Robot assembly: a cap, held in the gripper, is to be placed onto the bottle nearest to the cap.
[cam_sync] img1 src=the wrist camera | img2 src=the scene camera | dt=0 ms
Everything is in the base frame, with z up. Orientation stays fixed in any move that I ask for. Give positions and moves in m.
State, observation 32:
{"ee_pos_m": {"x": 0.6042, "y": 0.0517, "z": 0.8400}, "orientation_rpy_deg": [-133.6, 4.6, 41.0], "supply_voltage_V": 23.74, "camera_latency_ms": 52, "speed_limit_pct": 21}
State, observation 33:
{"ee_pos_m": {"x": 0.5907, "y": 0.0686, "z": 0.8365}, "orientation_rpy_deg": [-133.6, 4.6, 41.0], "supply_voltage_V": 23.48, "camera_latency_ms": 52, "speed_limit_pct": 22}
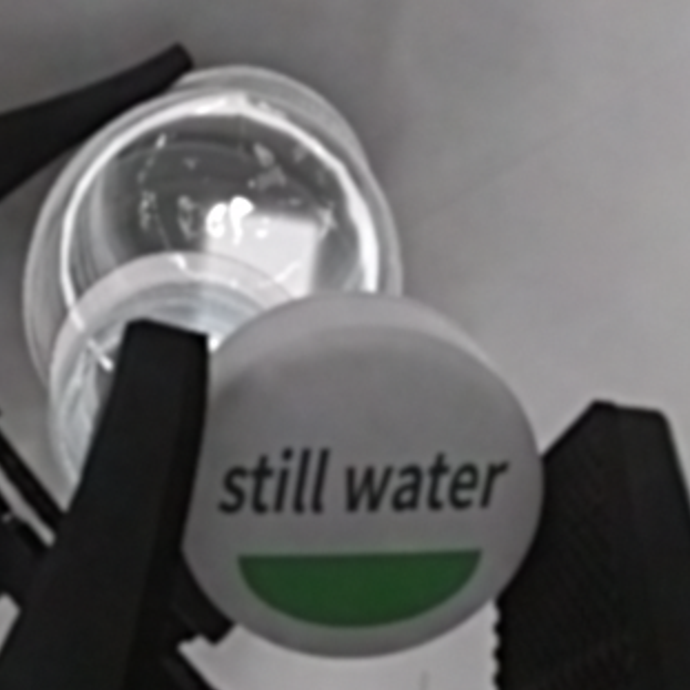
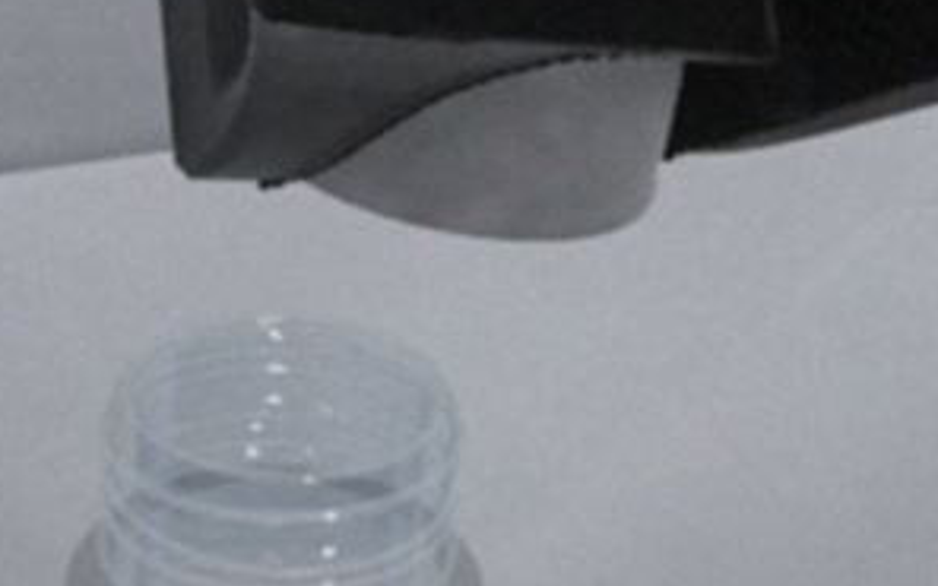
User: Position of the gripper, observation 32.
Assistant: {"x": 0.6042, "y": 0.0517, "z": 0.8400}
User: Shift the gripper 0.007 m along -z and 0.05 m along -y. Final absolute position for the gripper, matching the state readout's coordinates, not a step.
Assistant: {"x": 0.5907, "y": 0.0186, "z": 0.8295}
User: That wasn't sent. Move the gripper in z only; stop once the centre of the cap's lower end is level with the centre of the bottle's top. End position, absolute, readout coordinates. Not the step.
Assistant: {"x": 0.5907, "y": 0.0686, "z": 0.8217}
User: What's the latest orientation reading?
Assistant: [-133.6, 4.6, 41.0]
